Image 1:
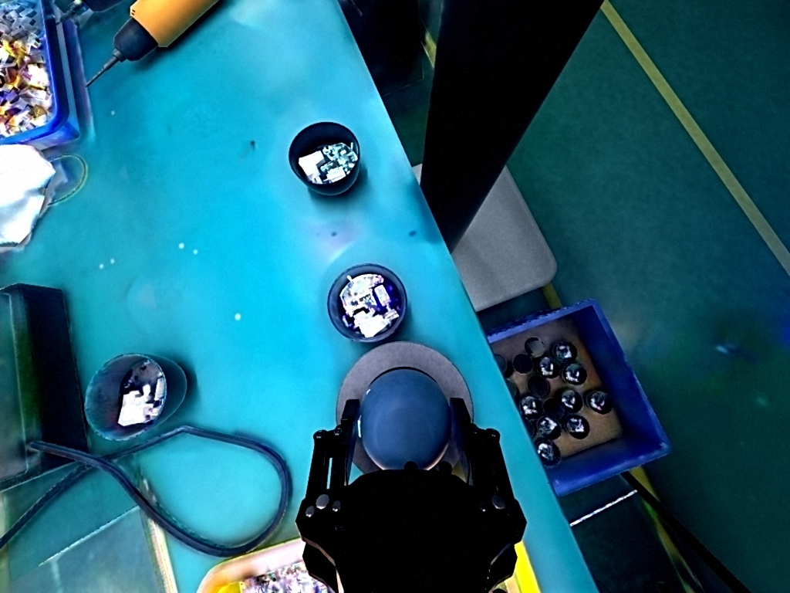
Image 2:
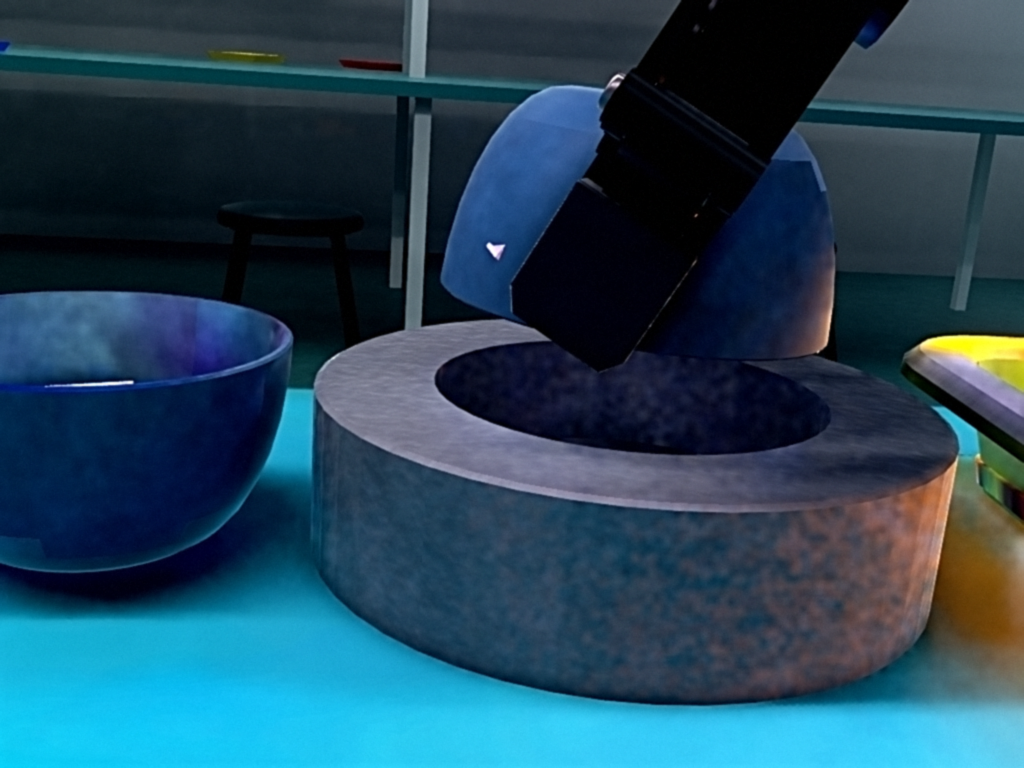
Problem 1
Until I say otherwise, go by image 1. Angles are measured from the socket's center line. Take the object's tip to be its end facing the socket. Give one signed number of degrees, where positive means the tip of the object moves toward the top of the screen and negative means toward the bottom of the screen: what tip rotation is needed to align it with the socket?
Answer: -4

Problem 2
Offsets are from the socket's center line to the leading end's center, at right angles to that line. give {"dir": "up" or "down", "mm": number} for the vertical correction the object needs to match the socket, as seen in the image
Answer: {"dir": "down", "mm": 1.1}

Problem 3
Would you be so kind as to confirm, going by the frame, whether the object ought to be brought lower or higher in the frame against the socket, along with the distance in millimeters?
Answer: Lower, 1.1 mm

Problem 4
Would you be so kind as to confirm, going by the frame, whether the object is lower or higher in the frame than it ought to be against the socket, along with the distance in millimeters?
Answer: Higher, 1.1 mm
